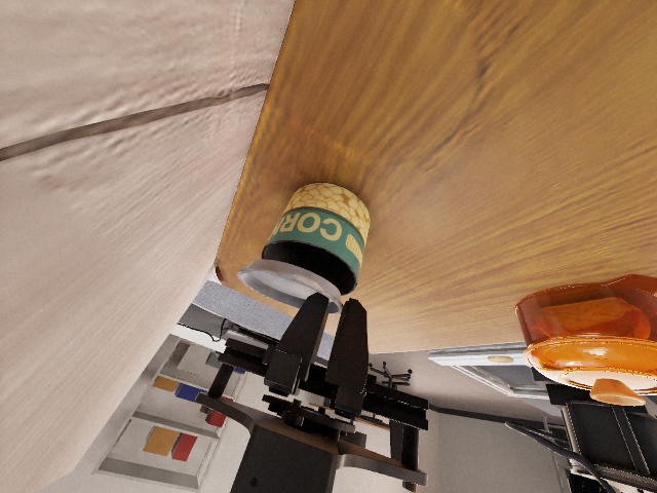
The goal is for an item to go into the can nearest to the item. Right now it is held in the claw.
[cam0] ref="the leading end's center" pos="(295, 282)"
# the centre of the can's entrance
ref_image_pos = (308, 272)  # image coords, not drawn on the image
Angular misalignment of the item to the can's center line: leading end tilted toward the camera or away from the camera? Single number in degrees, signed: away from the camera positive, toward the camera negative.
-8.8

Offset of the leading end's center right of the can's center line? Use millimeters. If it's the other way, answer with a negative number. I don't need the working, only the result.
-5.6

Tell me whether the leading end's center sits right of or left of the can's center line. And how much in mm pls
left, 5.6 mm

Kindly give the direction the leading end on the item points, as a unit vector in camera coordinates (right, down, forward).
[0.28, -0.84, 0.46]

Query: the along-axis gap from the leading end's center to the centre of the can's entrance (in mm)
10.0 mm

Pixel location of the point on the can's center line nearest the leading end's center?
(303, 286)

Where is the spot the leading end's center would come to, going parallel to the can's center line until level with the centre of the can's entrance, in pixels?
(300, 269)
